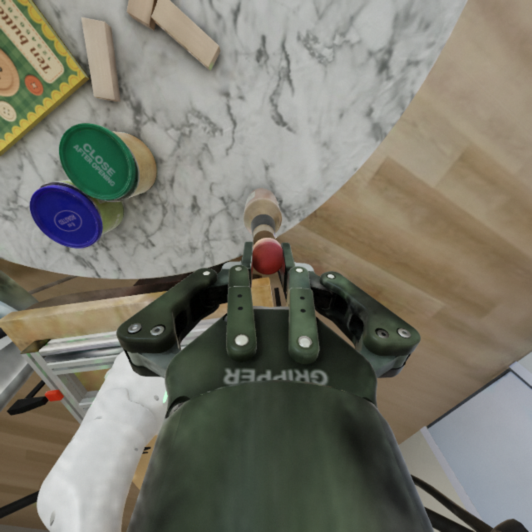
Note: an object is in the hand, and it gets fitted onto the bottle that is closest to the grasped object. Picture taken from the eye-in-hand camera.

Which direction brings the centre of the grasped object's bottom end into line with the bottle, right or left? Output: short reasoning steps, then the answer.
Leading end at [267, 253], bottle at [264, 241]
Gap along the axis ≈ 34.4 mm
Pushed straight on, it lands at [265, 238]
Its miss has a component of 1.8 px right
Scale that way ≈ 1.06 px/mm
Offset = 1.8 / 1.06 = 1.7 mm
Answer: Left
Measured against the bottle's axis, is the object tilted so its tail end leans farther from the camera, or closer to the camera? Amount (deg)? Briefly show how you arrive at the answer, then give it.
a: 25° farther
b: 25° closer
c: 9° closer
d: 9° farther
Leading end at [267, 253]
10 mm back along its center line: [267, 256]
If it were straight, that would be at [267, 258]
The difference has a component of 1.9 px closer to the camera
At about 1.18 px/mm, that's 1.9 / 1.18 = 1.6 mm
Its tail end leans asin(1.6 / 10) = 9° that way, so its leading end points farther from the camera
Answer: c
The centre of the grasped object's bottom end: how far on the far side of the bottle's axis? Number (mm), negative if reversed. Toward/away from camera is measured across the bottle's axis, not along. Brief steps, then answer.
Leading end at [267, 253], bottle at [264, 241]
Gap along the axis ≈ 34.4 mm
Pushed straight on, it lands at [265, 238]
Its miss has a component of 2.5 px closer to the camera
Scale that way ≈ 1.0 px/mm
Offset = 2.5 / 1.0 = 2.5 mm
Answer: -2.5
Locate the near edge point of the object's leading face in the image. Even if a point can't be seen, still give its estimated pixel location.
[265, 237]
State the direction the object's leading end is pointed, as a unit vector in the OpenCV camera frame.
[-0.04, -0.30, 0.95]
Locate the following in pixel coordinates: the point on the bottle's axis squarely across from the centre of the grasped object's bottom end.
[265, 256]
